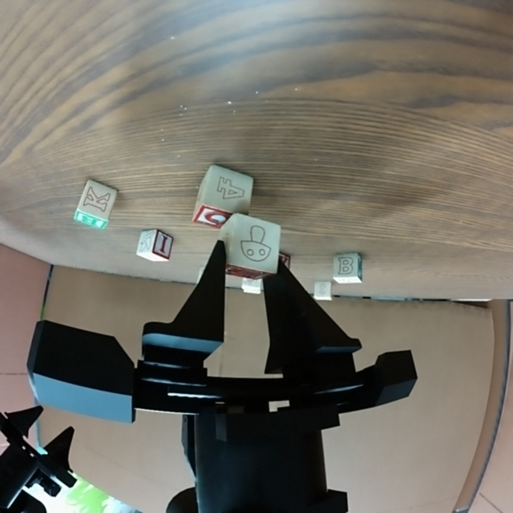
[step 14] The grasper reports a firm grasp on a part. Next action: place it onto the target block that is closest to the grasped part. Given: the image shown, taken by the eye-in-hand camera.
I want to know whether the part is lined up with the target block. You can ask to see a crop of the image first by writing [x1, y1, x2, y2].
[110, 130, 320, 340]
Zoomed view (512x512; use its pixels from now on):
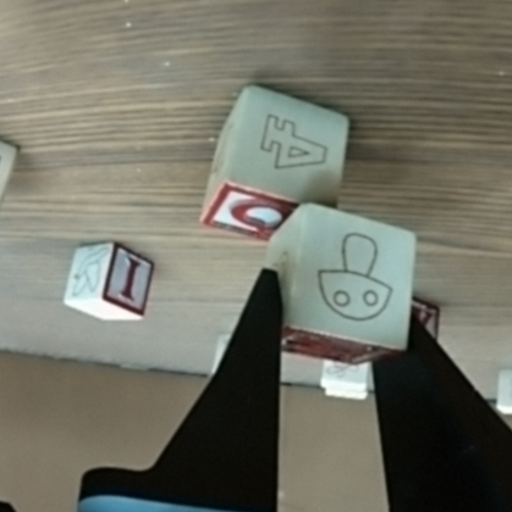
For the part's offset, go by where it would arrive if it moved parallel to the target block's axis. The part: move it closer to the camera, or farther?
Farther
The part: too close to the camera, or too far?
Too close
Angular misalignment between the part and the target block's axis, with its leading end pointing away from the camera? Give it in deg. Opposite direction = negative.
-1
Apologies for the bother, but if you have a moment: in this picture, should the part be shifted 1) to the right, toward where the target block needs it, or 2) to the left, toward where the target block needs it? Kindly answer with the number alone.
2
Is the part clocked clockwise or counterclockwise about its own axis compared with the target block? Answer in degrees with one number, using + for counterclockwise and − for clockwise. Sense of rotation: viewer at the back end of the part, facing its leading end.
+1
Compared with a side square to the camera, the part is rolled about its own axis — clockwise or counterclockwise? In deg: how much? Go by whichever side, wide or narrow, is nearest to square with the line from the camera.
clockwise, 20°
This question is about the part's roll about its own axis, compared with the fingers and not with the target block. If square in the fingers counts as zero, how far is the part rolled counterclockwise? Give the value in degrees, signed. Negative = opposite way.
0
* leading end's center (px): (339, 235)
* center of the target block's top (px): (264, 219)
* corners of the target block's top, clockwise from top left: (222, 182), (339, 214), (297, 249), (198, 224)
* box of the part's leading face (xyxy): [268, 199, 419, 263]
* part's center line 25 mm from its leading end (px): (327, 329)
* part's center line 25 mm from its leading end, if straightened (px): (327, 329)
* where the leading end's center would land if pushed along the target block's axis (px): (341, 223)
